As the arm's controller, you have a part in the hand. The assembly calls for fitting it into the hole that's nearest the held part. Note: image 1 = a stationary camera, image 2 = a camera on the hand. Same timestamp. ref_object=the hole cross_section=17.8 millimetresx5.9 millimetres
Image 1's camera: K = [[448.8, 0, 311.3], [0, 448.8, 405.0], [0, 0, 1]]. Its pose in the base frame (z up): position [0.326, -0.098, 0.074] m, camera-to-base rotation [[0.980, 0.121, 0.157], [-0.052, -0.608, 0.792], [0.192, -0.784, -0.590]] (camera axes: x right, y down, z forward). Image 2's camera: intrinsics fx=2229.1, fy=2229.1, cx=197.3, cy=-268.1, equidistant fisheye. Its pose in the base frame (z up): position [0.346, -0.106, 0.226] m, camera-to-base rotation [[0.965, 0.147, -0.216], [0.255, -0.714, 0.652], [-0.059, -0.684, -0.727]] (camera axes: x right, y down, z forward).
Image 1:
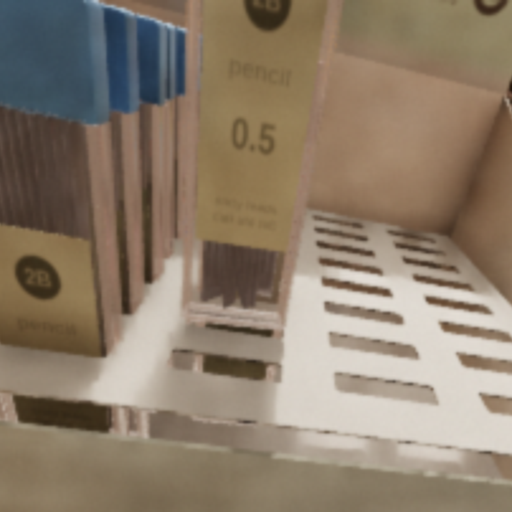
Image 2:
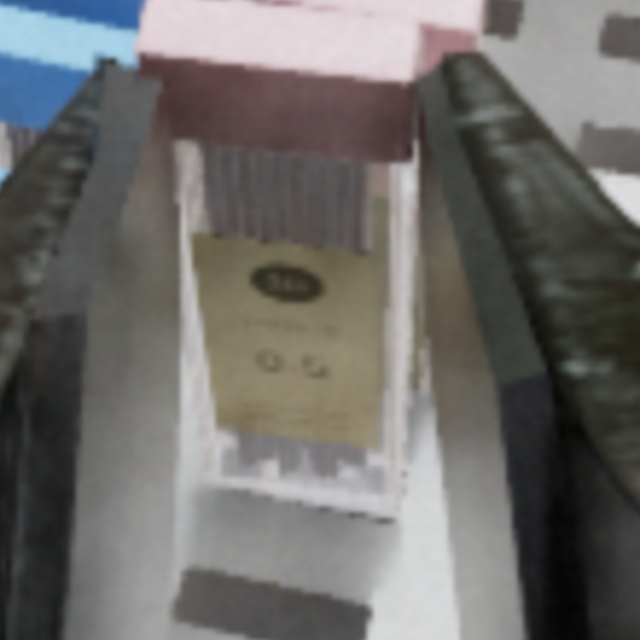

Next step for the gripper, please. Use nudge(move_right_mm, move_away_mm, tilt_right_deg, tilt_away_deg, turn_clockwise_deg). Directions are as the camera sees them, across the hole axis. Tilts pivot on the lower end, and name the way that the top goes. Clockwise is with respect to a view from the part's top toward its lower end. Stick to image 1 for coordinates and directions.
nudge(0.4, 0.2, 0, 2, 5)
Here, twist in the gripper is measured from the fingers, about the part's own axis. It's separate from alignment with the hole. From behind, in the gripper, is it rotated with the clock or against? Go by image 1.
with
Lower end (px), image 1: [234, 319]
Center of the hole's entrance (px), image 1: [235, 324]
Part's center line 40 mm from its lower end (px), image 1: [262, 37]
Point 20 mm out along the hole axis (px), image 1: [247, 209]
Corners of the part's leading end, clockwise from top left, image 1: [183, 305], [282, 317], [284, 332], [180, 321]
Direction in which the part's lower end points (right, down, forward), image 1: [-0.20, 0.77, 0.61]
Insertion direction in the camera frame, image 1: [-0.19, 0.78, 0.59]
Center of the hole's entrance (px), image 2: [310, 477]
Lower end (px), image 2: [305, 474]
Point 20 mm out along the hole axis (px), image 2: [306, 382]
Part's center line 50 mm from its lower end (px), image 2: [289, 213]
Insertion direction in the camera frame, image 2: [0.06, 0.68, 0.73]
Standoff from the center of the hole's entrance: 1.1 mm
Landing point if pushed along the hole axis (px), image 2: [305, 479]
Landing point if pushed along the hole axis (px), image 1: [233, 324]
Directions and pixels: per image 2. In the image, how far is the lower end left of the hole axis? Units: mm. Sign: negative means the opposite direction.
0.5
